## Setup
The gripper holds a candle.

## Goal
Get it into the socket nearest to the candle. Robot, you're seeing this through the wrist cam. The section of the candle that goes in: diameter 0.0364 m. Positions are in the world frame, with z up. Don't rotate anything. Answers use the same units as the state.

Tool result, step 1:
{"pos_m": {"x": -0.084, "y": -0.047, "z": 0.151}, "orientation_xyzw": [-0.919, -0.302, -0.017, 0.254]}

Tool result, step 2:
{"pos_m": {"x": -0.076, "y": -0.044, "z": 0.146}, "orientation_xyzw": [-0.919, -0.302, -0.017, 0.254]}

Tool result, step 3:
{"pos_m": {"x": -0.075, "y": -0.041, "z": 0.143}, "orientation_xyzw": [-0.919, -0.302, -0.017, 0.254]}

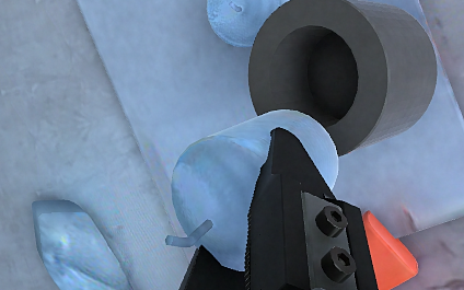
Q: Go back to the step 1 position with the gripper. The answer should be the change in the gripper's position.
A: {"x": -0.009, "y": -0.006, "z": 0.008}
